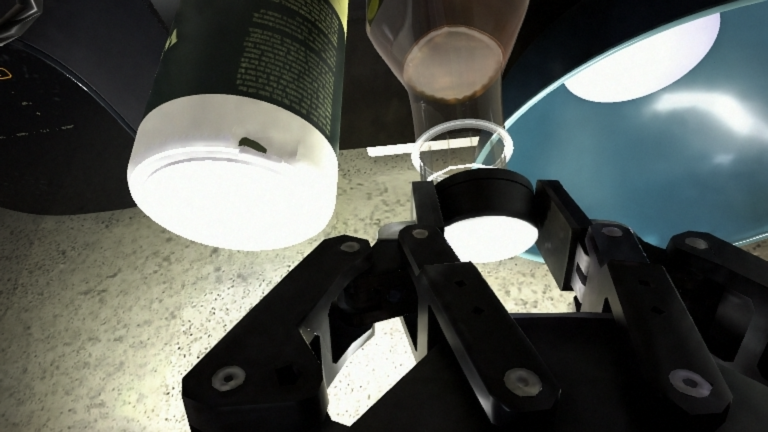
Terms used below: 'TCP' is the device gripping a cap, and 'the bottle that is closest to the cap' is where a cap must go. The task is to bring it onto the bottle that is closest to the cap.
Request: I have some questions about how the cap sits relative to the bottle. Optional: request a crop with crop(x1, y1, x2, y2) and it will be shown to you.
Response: crop(380, 110, 570, 300)
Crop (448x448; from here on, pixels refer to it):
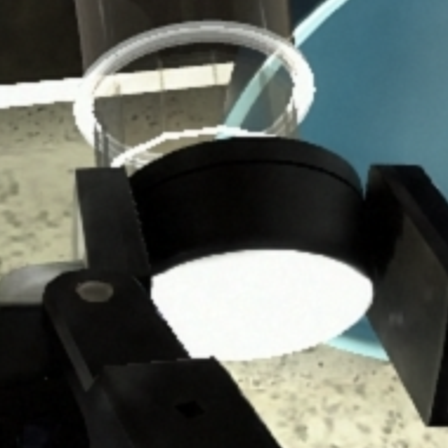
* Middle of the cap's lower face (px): (232, 206)
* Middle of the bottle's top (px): (200, 187)
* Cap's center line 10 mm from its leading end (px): (239, 262)
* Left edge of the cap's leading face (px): (108, 221)
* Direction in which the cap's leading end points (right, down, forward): [-0.01, -0.86, 0.51]
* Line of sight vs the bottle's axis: 58°
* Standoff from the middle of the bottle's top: 5.3 mm
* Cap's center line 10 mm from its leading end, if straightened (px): (239, 263)
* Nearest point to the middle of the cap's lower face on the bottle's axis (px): (203, 216)
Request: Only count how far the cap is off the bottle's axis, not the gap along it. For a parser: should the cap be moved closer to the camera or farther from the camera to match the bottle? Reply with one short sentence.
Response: It should be moved farther from the camera.
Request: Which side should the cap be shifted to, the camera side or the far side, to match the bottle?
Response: The far side, 1.9 mm.
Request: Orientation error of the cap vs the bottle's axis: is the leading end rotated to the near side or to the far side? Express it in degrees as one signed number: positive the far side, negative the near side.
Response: 1
